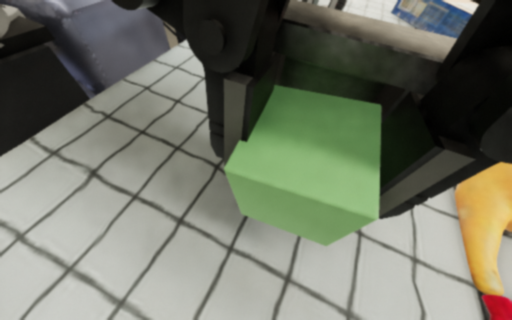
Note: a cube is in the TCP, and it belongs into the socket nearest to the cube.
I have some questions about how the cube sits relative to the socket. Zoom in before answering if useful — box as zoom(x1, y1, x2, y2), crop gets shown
zoom(220, 0, 500, 280)
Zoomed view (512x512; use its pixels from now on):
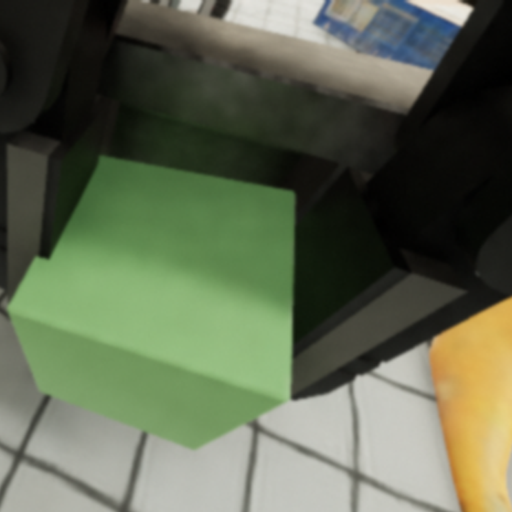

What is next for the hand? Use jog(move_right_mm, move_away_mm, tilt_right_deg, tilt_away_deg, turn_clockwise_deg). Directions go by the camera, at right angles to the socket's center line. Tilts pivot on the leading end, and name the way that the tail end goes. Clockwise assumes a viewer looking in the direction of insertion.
jog(0.7, -3.8, 1, -4, 7)

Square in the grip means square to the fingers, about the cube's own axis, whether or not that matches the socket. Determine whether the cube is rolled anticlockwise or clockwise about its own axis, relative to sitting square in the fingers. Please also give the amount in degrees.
8° anticlockwise

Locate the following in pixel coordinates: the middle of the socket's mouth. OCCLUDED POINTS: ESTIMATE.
(173, 221)

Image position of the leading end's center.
(165, 241)

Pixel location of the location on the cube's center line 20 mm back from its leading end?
(142, 317)

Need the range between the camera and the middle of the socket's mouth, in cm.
7.6 cm

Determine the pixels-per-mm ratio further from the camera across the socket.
3.8

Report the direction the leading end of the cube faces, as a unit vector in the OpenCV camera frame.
[0.36, -0.79, 0.50]

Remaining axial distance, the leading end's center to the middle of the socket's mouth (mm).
2.7 mm

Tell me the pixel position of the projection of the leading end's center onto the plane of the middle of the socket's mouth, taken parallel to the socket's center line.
(167, 233)

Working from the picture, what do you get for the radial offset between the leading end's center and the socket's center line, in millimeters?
3.9
